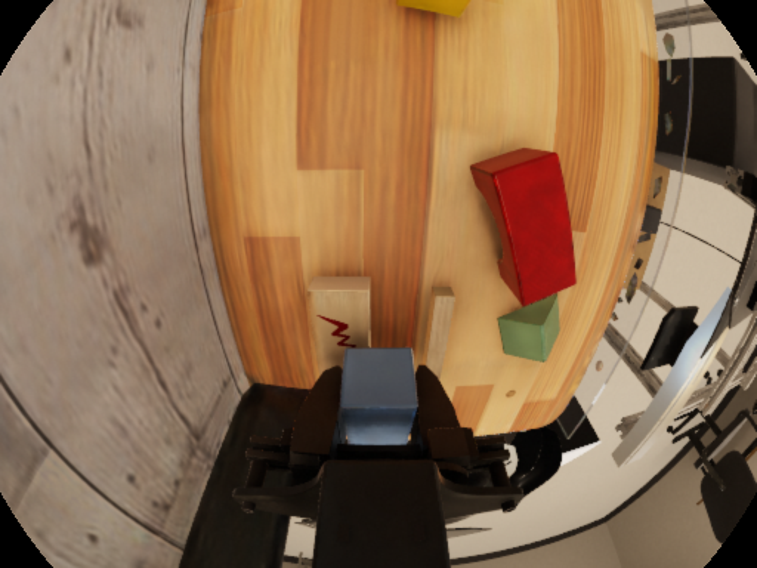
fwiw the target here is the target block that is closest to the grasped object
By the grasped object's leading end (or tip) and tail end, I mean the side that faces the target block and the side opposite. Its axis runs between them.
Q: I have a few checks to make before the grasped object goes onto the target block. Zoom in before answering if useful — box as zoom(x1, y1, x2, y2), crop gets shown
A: zoom(240, 270, 480, 510)
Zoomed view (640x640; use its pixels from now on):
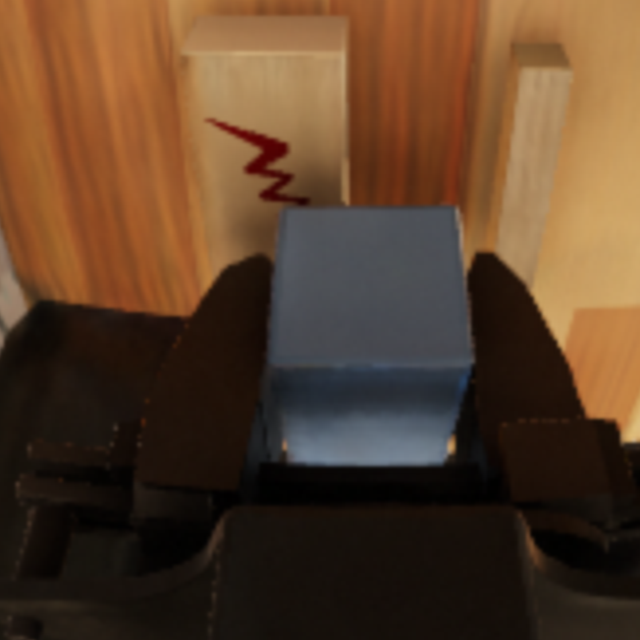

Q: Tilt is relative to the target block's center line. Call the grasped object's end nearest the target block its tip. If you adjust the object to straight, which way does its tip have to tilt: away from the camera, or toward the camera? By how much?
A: Away from the camera, 14 degrees

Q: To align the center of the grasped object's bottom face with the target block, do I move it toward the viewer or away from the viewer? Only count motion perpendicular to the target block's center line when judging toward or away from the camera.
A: toward

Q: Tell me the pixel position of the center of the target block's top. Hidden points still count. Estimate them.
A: [271, 193]

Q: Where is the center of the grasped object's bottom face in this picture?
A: [366, 294]

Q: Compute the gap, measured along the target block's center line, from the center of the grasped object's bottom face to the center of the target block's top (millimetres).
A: 10.9

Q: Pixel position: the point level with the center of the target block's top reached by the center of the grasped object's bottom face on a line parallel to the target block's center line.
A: [366, 255]

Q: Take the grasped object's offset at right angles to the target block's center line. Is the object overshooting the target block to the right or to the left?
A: right

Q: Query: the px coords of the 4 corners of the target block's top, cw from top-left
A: [178, 51], [345, 53], [348, 305], [214, 301]

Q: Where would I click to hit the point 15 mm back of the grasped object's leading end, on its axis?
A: [366, 365]
